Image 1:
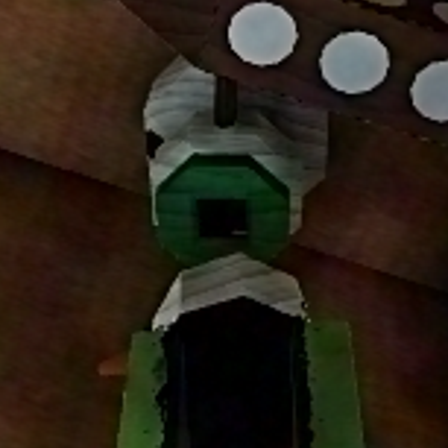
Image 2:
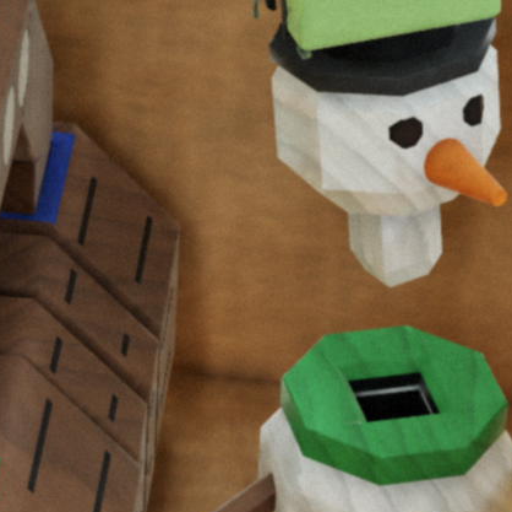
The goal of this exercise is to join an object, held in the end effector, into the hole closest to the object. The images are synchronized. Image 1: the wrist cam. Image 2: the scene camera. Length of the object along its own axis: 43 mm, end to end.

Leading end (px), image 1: [229, 269]
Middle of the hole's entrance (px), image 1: [221, 222]
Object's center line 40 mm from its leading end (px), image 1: [239, 412]
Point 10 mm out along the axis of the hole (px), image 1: [216, 252]
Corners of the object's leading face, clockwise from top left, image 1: [205, 258], [242, 248], [253, 279], [217, 289]
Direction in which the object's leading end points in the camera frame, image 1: [-0.01, -0.44, 0.90]
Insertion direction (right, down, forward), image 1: [0.12, -0.52, 0.85]
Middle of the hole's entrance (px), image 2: [395, 388]
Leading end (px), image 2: [397, 273]
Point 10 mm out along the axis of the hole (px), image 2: [400, 319]
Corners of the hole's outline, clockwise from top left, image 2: [341, 368], [424, 358], [449, 409], [365, 419]
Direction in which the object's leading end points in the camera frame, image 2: [0.04, 0.87, 0.50]
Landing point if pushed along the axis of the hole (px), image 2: [389, 374]
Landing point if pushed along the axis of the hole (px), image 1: [236, 223]

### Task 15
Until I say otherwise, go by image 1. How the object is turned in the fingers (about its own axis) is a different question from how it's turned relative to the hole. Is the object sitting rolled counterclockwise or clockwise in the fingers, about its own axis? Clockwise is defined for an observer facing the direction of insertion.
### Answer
Counterclockwise

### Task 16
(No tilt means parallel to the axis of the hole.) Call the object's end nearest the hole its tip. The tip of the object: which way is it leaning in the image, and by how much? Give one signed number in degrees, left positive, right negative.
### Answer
6°

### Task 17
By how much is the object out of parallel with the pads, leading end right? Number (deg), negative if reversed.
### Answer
-2

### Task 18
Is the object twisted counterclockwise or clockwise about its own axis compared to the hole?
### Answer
Counterclockwise

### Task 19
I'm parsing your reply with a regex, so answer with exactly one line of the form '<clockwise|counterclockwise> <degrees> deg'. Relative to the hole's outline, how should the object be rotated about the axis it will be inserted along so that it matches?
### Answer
clockwise 16 deg

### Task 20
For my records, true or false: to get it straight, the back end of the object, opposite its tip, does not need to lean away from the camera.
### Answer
False

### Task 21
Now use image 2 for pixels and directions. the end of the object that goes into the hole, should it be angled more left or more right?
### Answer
left

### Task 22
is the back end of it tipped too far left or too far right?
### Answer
left

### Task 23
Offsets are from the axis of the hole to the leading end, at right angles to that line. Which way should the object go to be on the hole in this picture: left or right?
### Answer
right

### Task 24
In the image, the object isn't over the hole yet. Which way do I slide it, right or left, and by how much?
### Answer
Right, 0.8 mm
